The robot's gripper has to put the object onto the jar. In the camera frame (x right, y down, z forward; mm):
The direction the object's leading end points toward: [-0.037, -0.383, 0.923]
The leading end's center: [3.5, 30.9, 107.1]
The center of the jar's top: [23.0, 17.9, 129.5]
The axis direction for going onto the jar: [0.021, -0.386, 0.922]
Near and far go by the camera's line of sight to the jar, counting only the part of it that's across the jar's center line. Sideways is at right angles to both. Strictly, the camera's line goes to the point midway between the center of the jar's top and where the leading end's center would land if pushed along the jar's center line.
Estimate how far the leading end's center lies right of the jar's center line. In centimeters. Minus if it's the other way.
-1.93

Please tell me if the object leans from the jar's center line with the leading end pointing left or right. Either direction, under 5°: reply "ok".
ok

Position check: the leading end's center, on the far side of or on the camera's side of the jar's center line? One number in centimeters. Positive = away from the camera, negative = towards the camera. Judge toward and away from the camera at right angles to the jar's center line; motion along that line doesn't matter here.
+0.02
